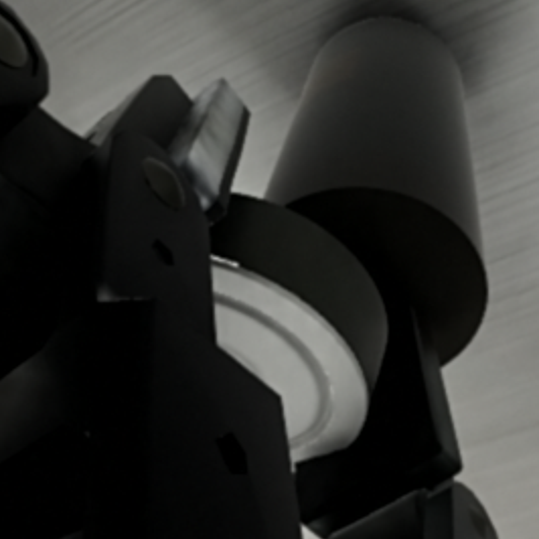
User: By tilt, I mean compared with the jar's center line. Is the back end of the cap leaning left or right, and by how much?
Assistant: Left, 6°
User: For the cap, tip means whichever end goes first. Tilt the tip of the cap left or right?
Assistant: Left
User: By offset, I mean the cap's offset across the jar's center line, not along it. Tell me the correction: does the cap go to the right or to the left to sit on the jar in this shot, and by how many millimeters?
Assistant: To the right, 16.6 millimeters
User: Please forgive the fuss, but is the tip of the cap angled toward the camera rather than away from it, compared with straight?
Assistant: Yes
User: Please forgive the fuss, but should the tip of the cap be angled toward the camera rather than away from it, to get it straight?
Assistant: No
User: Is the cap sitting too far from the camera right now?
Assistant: No
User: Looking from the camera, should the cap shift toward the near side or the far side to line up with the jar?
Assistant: Far side
